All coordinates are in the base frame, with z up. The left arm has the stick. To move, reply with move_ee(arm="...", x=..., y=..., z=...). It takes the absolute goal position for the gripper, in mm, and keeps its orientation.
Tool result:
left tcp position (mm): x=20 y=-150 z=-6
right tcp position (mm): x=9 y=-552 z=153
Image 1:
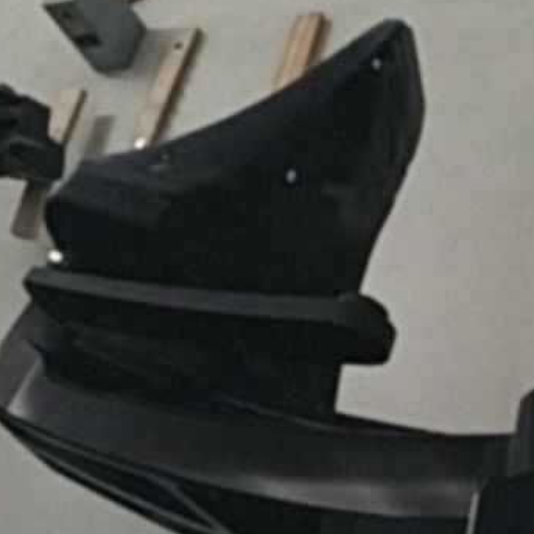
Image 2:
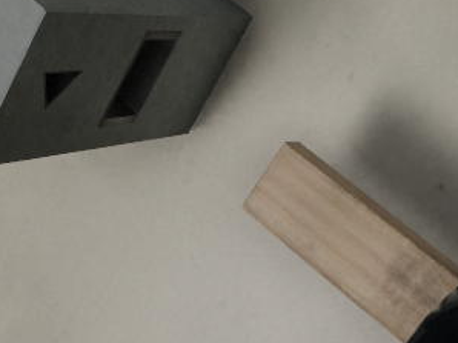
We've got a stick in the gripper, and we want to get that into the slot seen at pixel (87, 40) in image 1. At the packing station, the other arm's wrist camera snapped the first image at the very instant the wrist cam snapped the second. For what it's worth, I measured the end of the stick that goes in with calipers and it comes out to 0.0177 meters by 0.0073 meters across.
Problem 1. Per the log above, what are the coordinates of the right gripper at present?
x=9 y=-552 z=153
